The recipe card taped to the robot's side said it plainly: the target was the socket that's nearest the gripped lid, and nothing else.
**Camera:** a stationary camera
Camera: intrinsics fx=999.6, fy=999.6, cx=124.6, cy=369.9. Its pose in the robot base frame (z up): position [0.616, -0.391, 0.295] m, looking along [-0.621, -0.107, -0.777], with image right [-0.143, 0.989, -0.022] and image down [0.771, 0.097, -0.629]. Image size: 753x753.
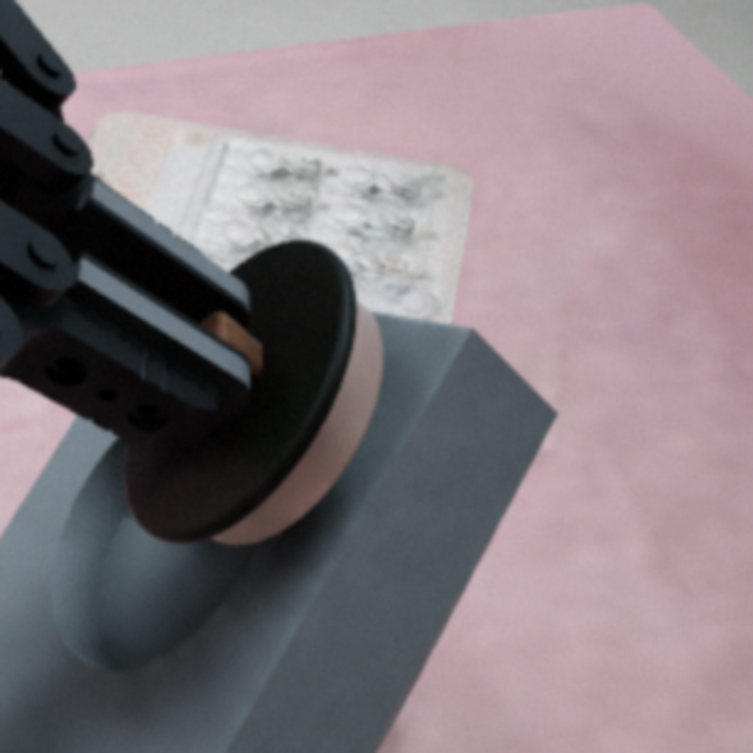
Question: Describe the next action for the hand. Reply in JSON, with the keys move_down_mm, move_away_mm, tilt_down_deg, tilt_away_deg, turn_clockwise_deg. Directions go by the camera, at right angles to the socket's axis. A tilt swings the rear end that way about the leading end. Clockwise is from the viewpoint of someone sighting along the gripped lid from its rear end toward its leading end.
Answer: {"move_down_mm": 30.1, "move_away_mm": 24.2, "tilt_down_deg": -5, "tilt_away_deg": -6, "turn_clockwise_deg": 0}
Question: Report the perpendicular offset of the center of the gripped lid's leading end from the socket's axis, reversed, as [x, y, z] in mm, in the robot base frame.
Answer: [5.4, -27.3, -26.8]
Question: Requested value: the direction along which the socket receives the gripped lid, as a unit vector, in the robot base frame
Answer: [0.00, 0.70, -0.71]
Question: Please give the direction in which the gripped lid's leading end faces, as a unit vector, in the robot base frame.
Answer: [0.00, 0.79, -0.61]
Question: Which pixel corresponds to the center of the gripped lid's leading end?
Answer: [280, 417]
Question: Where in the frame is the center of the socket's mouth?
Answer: [156, 516]
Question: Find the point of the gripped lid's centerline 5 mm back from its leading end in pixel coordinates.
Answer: [259, 405]
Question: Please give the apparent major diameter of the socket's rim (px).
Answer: 316 px
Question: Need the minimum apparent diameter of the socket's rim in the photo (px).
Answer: 182 px
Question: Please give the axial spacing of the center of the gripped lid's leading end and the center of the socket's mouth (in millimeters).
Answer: 7.0 mm
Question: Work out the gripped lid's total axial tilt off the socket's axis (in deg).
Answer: 8°
